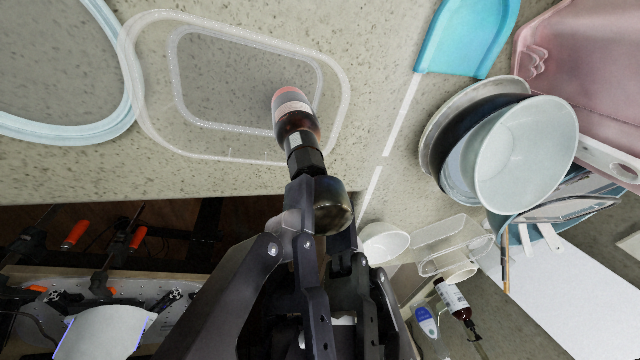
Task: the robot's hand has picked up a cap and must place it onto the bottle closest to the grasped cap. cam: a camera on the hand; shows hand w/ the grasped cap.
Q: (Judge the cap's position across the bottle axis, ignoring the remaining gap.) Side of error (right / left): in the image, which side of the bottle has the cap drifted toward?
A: Right
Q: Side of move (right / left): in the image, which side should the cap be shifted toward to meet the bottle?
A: Left
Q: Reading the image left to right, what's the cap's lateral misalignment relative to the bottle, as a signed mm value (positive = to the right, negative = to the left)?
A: +4.7 mm
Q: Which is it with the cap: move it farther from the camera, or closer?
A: Move it closer to the camera, 4.2 mm.
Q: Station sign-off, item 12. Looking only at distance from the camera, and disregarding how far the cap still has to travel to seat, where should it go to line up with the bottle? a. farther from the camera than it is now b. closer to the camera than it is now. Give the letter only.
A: b
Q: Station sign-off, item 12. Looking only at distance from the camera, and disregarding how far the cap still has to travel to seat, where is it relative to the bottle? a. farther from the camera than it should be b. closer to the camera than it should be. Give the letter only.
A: a
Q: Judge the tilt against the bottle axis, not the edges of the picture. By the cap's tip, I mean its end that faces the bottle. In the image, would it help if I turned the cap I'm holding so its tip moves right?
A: No
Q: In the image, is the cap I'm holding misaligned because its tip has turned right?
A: Yes
